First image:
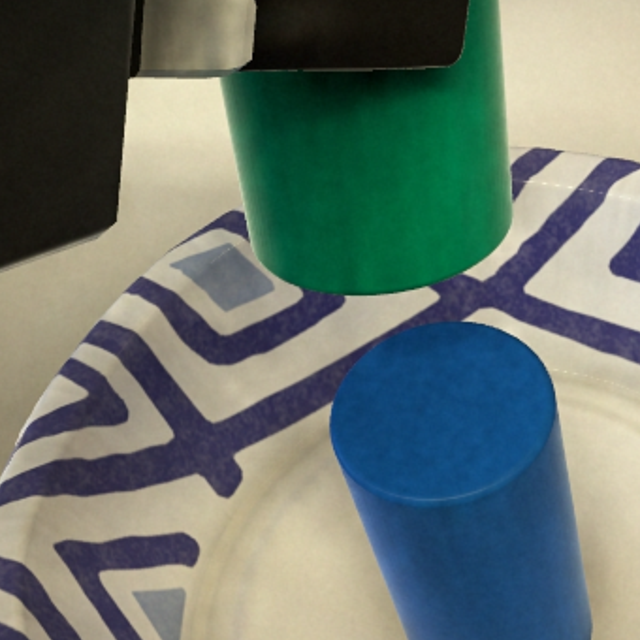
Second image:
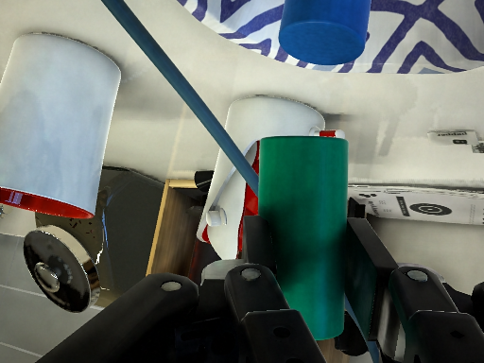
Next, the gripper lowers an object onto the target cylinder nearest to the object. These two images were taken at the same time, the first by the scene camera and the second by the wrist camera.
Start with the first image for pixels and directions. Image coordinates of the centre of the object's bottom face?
(382, 229)
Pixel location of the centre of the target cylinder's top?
(440, 404)
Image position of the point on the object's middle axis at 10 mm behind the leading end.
(371, 145)
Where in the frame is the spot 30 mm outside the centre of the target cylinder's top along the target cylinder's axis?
(397, 242)
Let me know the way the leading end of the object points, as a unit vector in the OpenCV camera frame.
[0.11, 0.82, 0.56]
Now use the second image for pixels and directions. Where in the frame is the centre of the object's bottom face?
(303, 139)
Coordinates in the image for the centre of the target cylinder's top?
(320, 46)
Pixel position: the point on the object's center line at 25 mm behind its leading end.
(301, 217)
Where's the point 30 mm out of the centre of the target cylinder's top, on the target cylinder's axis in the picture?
(306, 129)
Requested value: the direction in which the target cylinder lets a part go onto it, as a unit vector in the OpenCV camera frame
[0.18, -0.96, 0.23]
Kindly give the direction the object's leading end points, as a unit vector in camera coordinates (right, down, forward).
[0.03, -1.00, -0.01]
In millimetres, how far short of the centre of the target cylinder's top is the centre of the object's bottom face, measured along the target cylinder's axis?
34.0 mm
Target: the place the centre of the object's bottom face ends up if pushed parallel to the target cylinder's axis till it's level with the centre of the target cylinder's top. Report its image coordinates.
(319, 43)
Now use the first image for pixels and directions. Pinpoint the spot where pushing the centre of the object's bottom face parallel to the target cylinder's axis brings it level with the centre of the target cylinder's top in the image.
(432, 415)
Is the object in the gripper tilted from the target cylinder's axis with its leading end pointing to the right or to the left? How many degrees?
Left, 7 degrees
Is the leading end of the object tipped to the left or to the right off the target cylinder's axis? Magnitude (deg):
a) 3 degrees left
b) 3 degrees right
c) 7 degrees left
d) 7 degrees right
c
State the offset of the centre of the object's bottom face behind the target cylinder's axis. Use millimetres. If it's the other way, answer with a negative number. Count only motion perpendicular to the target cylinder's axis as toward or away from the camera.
-1.4
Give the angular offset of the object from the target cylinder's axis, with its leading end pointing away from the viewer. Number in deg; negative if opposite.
-15
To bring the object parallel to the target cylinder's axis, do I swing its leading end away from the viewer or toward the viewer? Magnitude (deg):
Away, 15 degrees
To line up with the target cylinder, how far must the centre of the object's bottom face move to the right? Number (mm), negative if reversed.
1.3
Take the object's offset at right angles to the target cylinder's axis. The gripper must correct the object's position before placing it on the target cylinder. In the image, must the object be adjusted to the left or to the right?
To the right
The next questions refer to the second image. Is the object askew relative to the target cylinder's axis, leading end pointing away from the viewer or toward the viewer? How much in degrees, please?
Toward, 14 degrees
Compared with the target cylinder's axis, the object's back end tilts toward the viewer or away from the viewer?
Away
